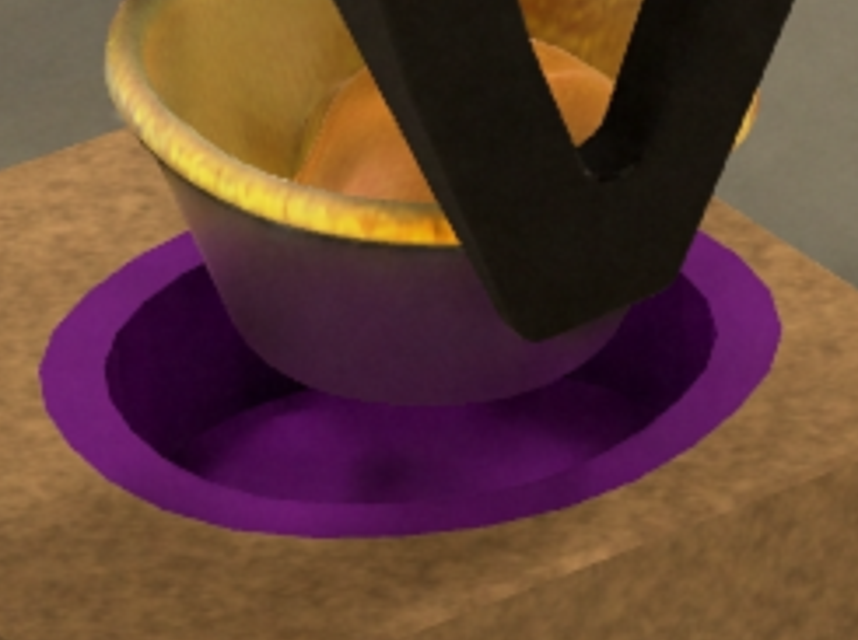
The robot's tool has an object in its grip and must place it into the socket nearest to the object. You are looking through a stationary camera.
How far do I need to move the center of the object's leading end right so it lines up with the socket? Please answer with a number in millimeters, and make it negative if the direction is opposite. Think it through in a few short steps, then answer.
Leading end at (425, 318), socket at (411, 351)
Gap along the axis ≈ 2.8 mm
Pushed straight in, it lands at (427, 348)
Its miss has a component of 16.9 px right
Scale that way ≈ 12.38 px/mm
Offset = 16.9 / 12.38 = 1.4 mm
Answer: -1.4
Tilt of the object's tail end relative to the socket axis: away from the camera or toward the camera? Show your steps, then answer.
If it were straight, the object would be seen about 61° from end-on
It's seen about 60° from end-on
Its tail end leans 61 - 60 = 1° toward the camera, so its leading end points away from the camera
Answer: toward
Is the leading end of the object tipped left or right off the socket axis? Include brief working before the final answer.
Leading end at (425, 318)
10 mm back along its center line: (428, 210)
If it were straight, that would be at (417, 209)
The difference has a component of 11.4 px right
At about 12.48 px/mm, that's 11.4 / 12.48 = 0.9 mm
Its tail end leans asin(0.9 / 10) = 5° that way, so its leading end points left
Answer: left
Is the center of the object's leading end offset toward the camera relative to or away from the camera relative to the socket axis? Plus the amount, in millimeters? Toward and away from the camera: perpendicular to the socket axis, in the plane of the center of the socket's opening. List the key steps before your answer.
Leading end at (425, 318), socket at (411, 351)
Gap along the axis ≈ 2.8 mm
Pushed straight in, it lands at (427, 348)
Its miss has a component of 2.0 px away from the camera
Scale that way ≈ 6.0 px/mm
Offset = 2.0 / 6.0 = 0.3 mm
Answer: away, 0.3 mm
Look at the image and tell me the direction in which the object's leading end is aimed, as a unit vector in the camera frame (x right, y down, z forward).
[-0.05, 0.88, 0.46]
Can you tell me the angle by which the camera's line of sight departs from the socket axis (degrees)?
61 degrees
